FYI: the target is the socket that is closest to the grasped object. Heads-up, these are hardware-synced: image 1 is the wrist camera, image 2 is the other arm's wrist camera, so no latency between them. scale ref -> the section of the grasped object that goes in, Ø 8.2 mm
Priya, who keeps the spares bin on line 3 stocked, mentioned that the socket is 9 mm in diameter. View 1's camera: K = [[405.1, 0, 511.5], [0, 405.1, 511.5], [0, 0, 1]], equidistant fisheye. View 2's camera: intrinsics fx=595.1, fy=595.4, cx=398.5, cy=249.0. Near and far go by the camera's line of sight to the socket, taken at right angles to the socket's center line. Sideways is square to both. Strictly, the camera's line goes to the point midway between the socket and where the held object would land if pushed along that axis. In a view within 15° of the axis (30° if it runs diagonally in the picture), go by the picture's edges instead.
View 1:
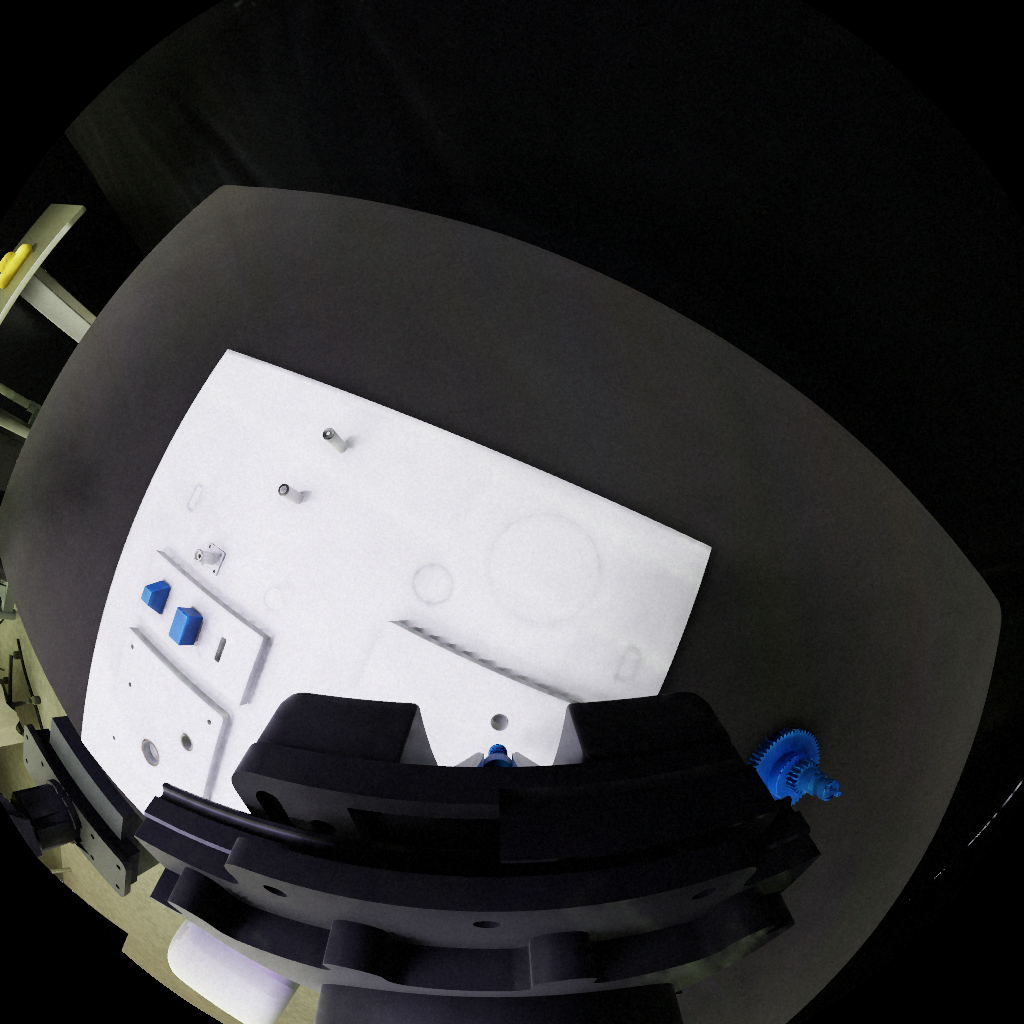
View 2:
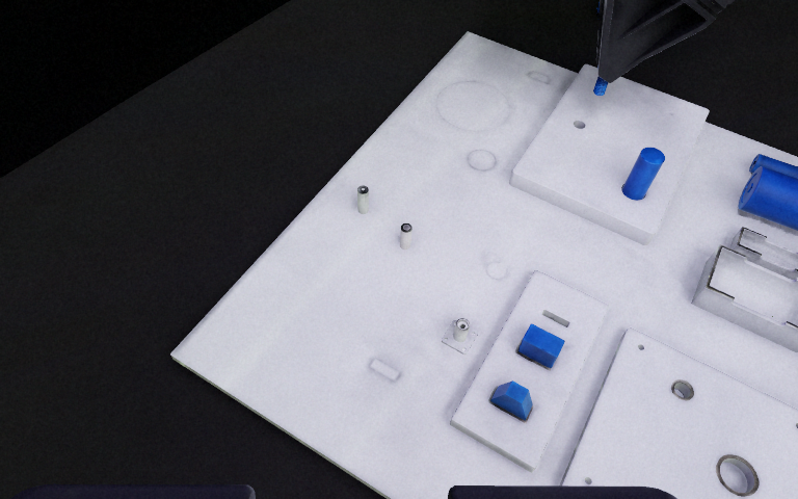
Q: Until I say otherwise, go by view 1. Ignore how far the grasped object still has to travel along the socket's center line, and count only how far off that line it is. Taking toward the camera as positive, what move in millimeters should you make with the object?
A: 5.1 mm
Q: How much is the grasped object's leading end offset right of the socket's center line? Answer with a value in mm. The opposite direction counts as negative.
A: -0.2
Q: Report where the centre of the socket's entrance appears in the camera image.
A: (499, 722)
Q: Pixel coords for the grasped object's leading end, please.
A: (497, 752)
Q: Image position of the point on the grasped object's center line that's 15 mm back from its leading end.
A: (497, 763)
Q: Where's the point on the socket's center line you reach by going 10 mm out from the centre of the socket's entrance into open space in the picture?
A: (499, 727)
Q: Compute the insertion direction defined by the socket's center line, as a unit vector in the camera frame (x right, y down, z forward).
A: [-0.02, 0.24, 0.97]
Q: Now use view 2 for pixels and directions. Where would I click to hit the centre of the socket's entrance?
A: (579, 124)
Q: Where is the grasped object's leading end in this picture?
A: (598, 92)
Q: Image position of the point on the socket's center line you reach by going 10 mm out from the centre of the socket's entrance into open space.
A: (583, 114)
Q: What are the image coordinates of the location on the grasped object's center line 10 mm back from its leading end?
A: (602, 81)
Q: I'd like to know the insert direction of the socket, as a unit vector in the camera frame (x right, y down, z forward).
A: [-0.04, 0.59, 0.81]
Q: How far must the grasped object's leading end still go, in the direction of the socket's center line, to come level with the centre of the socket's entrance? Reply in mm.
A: 31.7 mm
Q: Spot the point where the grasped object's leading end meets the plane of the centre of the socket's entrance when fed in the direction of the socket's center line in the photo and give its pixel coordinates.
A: (586, 125)
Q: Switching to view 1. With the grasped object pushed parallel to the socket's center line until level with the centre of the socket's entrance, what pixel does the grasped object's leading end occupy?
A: (499, 731)
